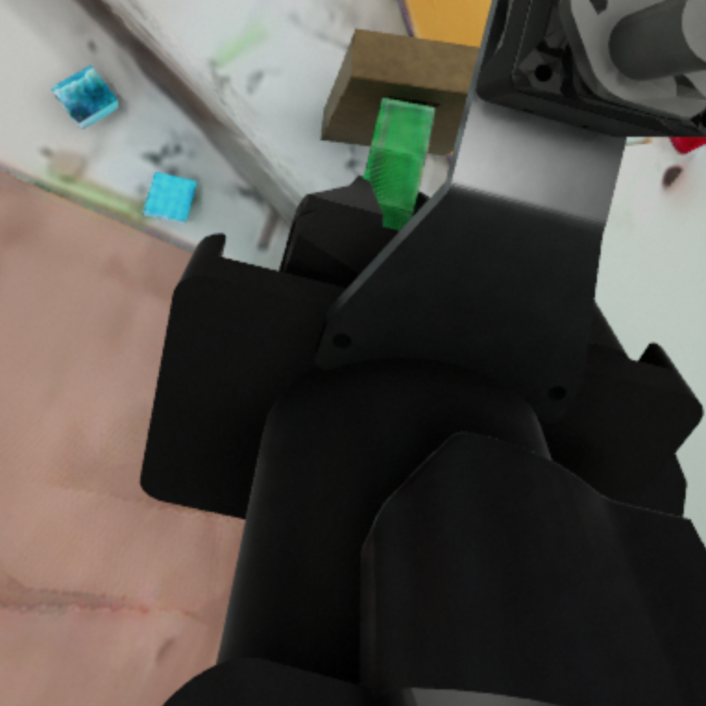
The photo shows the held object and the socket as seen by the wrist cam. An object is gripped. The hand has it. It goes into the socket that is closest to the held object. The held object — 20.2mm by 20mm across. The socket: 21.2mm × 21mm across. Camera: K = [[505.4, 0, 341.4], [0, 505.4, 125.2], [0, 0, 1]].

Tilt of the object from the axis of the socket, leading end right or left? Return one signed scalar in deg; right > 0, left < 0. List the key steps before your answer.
Leading end at x=409, y=109
30 mm back along its center line: x=392, y=183
If it were straight, that would be at x=403, y=185
The difference has a component of 11.1 px left
At about 2.64 px/mm, that's 11.1 / 2.64 = 4.2 mm
Its tail end leans asin(4.2 / 30) = 8° that way, so its leading end points right
Answer: 8
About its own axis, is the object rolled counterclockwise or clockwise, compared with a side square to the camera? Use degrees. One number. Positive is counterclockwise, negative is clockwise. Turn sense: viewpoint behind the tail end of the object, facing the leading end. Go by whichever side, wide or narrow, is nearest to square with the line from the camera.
5
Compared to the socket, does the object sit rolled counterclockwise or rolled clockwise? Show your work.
Across its leading end, its midline runs from x=384, y=105 to x=434, y=114
Matched to the socket, that would run from x=384, y=103 to x=433, y=116
So it's rolled about 16° counterclockwise
Answer: counterclockwise
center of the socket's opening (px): x=407, y=106
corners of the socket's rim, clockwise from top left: x=388, y=96, x=440, y=103, x=425, y=116, x=377, y=109
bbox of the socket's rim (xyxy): [377, 96, 440, 116]
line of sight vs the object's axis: 73 degrees
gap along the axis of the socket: 3.8 mm
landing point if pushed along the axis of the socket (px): x=409, y=100
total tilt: 8 degrees
